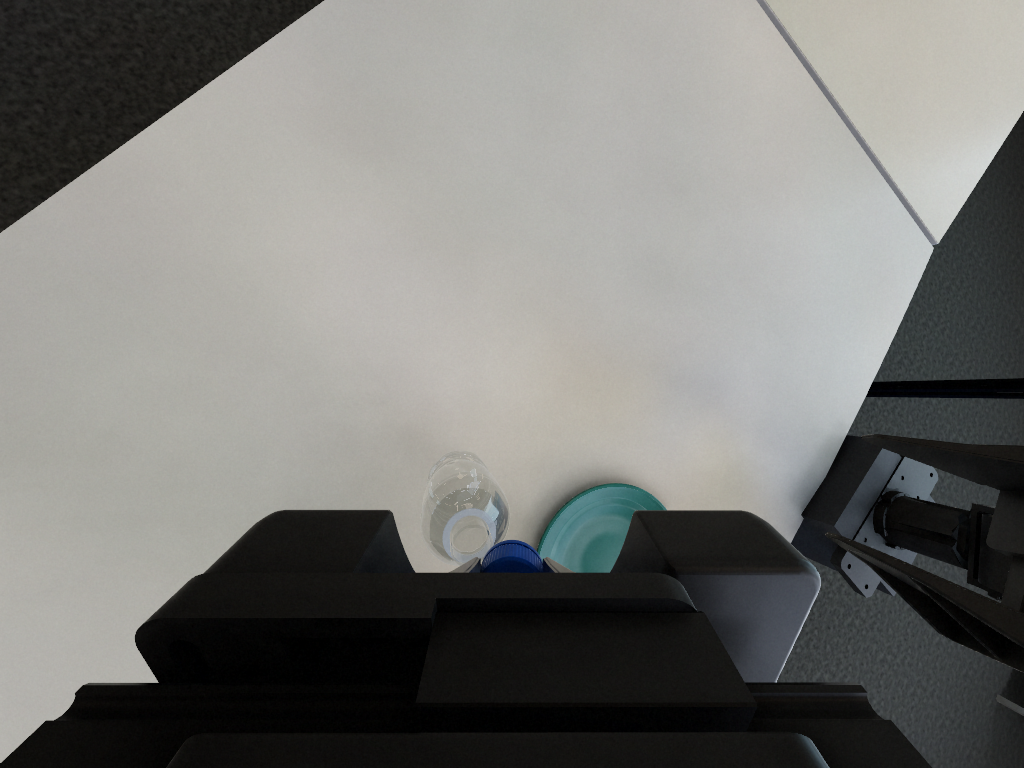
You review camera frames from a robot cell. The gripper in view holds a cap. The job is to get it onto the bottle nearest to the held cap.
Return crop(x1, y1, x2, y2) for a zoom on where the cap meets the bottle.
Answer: crop(410, 470, 580, 640)
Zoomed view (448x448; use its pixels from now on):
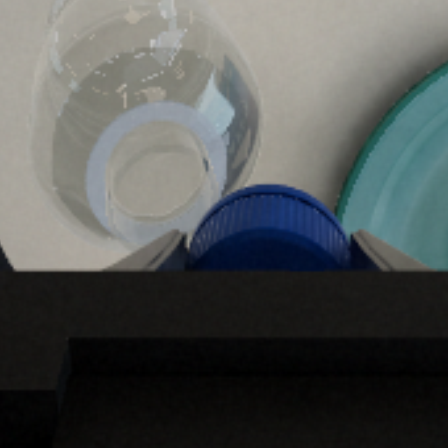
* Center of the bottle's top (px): x=163, y=200
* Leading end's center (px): x=270, y=267
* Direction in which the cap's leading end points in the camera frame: [0.03, 0.01, 1.00]
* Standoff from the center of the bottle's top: 30.4 mm
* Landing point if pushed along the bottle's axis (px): x=237, y=186
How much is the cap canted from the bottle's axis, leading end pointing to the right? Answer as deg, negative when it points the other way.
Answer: 15
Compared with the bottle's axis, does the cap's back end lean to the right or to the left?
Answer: Left
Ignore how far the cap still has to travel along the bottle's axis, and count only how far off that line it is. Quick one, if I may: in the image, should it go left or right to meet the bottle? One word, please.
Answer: left
